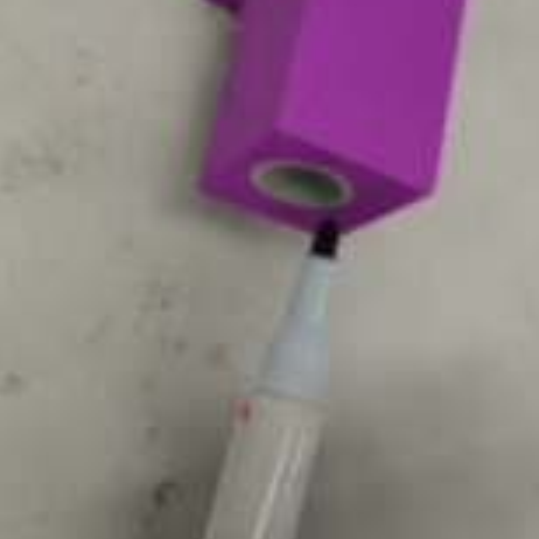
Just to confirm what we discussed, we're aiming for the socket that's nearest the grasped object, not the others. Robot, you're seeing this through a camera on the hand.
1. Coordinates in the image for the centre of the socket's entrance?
[301, 185]

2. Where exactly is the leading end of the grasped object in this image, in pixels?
[331, 218]

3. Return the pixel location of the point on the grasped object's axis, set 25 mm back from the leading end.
[294, 361]

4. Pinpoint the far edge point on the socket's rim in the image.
[299, 202]

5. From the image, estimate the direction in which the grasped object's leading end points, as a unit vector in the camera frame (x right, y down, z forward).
[0.24, -0.95, 0.21]

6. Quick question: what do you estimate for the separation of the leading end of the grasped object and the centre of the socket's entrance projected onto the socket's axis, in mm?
8.6

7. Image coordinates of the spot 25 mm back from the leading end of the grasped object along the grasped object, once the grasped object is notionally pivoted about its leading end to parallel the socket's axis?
[303, 361]

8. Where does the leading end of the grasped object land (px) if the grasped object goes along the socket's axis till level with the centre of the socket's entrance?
[340, 172]

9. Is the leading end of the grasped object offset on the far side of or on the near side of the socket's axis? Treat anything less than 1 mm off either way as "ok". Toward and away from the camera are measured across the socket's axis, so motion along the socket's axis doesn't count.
near side

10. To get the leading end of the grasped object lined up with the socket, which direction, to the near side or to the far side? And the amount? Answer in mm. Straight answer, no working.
8.7 mm to the far side

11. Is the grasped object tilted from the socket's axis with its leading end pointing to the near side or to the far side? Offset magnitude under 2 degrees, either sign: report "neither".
near side

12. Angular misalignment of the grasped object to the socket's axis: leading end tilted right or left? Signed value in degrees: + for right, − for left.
3.0

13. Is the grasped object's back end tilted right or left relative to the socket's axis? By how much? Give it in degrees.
3.0 degrees left
